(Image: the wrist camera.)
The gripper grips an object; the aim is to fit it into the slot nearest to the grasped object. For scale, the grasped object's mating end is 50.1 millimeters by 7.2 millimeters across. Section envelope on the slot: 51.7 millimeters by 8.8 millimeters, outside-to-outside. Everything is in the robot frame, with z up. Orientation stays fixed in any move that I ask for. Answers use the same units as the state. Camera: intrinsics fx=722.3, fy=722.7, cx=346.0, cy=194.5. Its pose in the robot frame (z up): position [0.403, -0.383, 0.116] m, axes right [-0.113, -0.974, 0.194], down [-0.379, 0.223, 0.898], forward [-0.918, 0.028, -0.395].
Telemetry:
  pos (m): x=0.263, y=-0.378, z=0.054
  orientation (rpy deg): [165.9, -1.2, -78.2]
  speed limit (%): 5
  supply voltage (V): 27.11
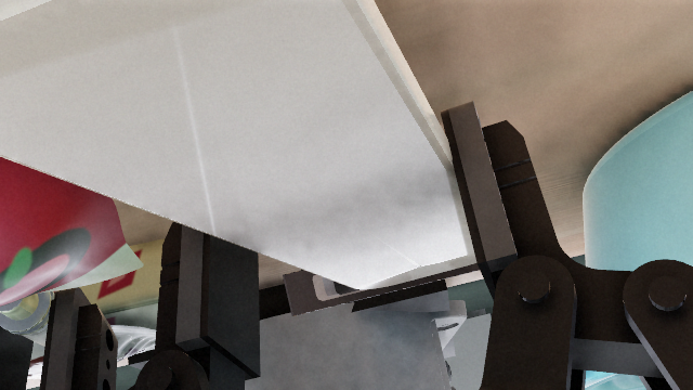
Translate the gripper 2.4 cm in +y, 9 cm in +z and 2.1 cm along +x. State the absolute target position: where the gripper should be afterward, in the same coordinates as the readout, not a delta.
x=0.284, y=-0.354, z=0.144
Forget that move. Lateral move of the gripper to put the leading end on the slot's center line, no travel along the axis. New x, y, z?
x=0.262, y=-0.364, z=0.052
